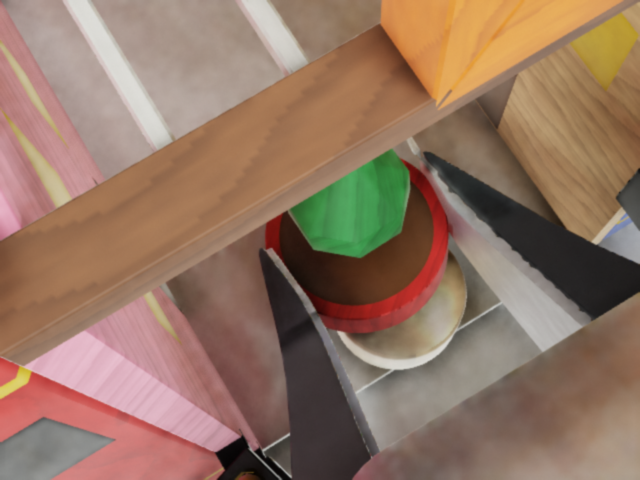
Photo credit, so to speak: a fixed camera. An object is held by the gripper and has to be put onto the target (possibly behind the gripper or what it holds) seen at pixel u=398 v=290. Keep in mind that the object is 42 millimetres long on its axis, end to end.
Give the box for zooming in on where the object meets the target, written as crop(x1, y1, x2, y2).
crop(170, 110, 510, 450)
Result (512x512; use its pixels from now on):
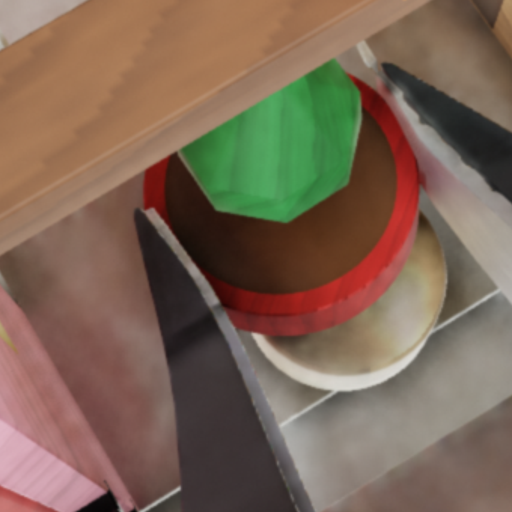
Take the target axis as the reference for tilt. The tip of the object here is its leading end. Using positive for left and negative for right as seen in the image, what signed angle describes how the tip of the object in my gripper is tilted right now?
-4°
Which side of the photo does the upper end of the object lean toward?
The left.
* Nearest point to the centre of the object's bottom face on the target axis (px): x=345, y=263
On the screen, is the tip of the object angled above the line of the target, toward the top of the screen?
No
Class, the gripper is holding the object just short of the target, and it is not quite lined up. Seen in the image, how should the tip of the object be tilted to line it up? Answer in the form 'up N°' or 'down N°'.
up 6°
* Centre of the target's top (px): x=344, y=271
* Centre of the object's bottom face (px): x=285, y=208
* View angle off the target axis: 13°
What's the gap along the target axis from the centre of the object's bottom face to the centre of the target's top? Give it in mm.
Can't tell exactly from nearly end-on: roughly 0 to 14 mm. A side view would settle it.
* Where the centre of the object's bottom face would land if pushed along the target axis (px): x=285, y=216
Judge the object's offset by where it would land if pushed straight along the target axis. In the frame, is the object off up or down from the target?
up
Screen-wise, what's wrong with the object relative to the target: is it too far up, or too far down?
It's too far up on the screen.
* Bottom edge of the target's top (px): x=346, y=373
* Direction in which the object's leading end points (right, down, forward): [0.11, 0.36, 0.93]
